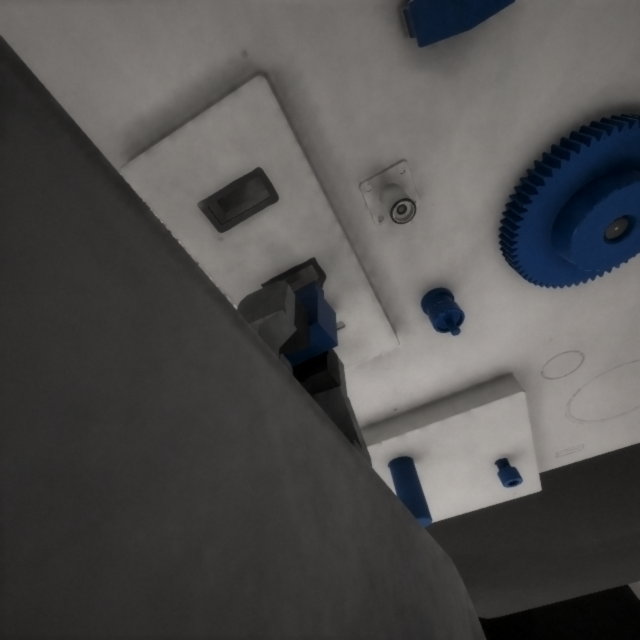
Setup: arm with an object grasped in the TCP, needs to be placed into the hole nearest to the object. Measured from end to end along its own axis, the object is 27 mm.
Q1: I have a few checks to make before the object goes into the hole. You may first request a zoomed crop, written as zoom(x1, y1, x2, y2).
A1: zoom(250, 240, 360, 350)
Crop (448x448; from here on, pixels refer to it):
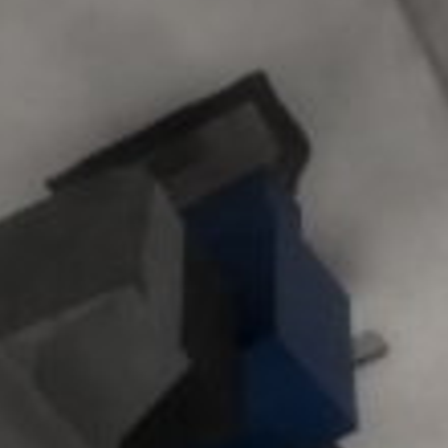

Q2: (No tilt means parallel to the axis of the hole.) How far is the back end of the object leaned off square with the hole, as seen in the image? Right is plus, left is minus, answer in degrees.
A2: -5°

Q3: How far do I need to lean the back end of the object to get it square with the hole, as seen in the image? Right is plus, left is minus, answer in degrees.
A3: 5°

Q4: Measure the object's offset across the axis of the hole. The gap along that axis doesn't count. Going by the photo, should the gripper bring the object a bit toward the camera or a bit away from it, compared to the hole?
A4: A bit toward the camera, 2.7 mm.

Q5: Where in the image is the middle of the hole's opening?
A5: [189, 183]

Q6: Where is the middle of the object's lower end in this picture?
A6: [213, 233]

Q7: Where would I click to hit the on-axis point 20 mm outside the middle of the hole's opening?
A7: [201, 314]

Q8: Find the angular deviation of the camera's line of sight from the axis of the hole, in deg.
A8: 33

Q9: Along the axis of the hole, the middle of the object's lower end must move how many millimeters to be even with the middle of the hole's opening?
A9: 4.7 mm

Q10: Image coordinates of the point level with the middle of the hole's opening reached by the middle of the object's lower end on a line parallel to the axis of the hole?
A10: [210, 205]
